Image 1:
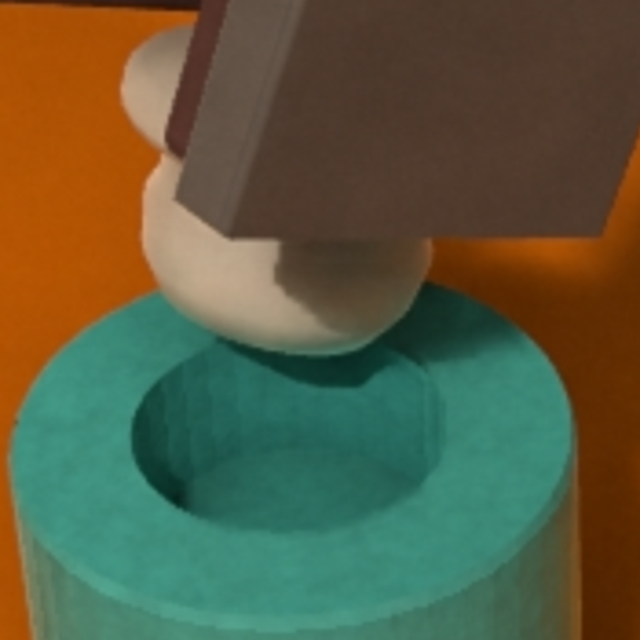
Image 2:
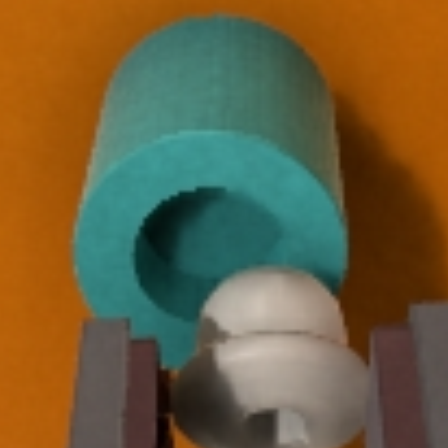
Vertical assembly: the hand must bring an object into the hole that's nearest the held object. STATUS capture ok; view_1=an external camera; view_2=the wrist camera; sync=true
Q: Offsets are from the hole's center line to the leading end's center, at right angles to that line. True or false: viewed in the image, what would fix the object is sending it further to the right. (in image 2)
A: False

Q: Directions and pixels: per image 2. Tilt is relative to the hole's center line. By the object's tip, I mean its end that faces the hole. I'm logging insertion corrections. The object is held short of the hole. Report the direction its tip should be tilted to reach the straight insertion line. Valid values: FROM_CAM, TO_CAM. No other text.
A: FROM_CAM

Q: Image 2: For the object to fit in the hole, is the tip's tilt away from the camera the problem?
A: No

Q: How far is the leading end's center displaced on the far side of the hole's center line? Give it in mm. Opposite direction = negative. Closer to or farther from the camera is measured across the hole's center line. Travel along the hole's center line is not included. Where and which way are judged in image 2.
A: 3

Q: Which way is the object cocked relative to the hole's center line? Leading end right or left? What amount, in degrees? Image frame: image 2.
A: 2 deg left

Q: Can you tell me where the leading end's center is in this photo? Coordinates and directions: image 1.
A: (267, 303)

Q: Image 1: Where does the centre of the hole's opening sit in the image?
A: (289, 427)

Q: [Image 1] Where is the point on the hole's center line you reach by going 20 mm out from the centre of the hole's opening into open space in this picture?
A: (258, 43)

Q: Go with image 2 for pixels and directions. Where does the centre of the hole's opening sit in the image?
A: (210, 257)

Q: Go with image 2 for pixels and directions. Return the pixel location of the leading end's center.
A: (269, 299)

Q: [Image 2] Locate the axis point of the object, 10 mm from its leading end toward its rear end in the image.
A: (273, 408)

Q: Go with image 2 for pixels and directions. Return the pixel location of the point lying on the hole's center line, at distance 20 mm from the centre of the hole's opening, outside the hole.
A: (201, 417)

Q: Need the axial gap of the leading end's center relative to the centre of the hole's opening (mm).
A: 2

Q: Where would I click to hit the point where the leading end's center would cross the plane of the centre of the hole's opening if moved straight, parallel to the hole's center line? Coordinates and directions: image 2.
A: (269, 282)

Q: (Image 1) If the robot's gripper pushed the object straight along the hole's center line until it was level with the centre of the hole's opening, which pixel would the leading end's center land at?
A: (271, 346)
